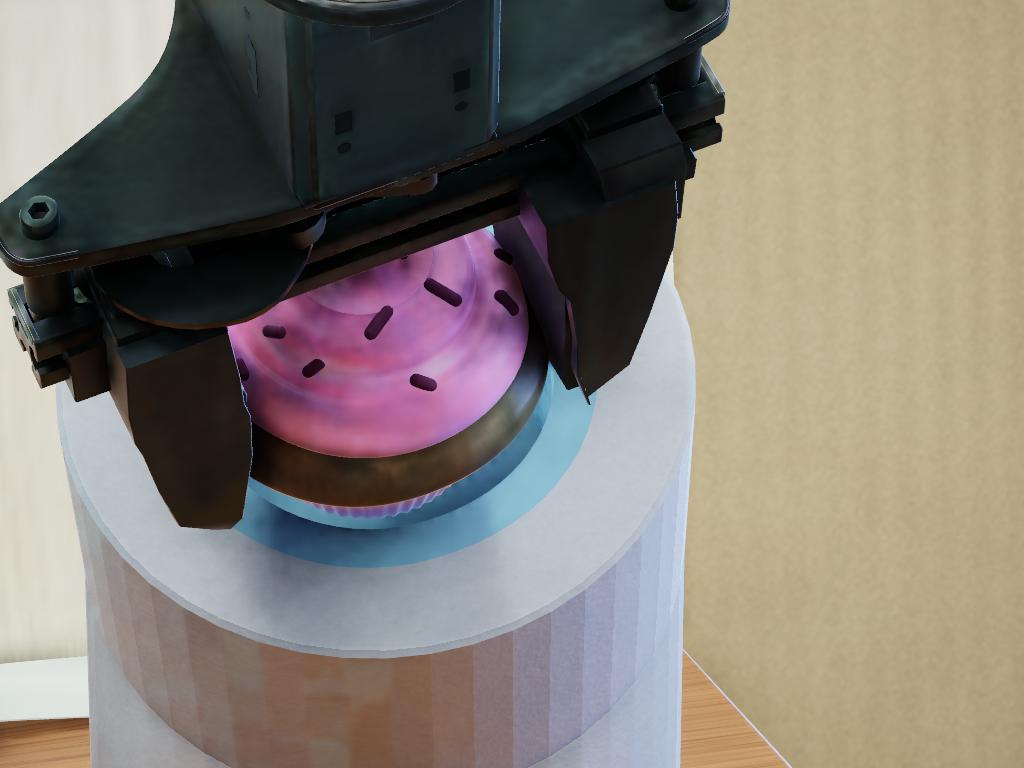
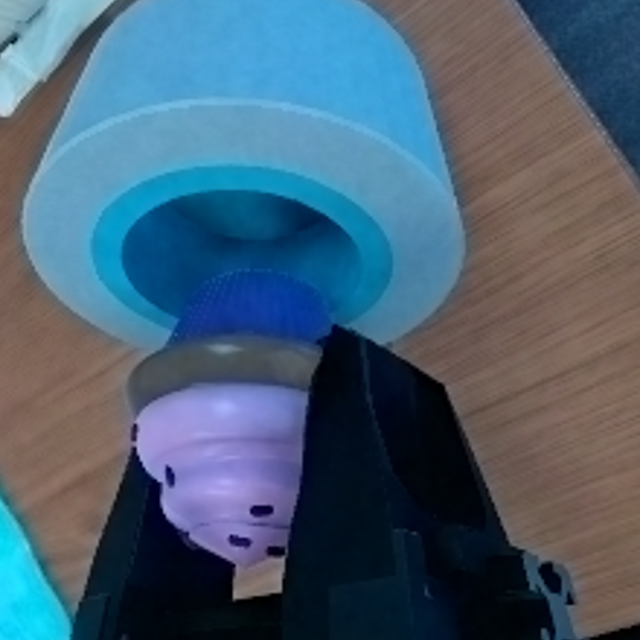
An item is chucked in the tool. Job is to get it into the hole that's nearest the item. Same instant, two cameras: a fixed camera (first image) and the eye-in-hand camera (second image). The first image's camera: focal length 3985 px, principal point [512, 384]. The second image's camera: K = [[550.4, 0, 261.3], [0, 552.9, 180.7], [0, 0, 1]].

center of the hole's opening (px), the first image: [375, 373]
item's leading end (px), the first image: [368, 433]
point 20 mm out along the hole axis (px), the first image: [371, 299]
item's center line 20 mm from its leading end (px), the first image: [365, 358]
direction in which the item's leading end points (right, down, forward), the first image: [-0.01, 0.54, 0.84]
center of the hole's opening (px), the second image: [242, 272]
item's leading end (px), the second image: [258, 305]
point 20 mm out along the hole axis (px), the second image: [234, 358]
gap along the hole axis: 1.6 mm
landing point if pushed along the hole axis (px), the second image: [259, 299]
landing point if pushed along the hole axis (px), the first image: [368, 438]
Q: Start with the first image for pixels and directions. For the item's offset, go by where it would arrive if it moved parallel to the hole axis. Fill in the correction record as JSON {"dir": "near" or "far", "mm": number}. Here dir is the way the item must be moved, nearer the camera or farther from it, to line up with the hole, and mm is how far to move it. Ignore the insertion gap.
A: {"dir": "far", "mm": 11.1}
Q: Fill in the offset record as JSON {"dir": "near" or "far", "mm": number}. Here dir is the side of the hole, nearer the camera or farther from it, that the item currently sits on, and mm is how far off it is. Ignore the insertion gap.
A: {"dir": "near", "mm": 11.1}
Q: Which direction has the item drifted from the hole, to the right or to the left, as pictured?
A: It has drifted to the left.
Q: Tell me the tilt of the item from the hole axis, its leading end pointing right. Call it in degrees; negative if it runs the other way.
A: -0.6
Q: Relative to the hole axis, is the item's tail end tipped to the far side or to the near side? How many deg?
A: 0.7 degrees to the far side
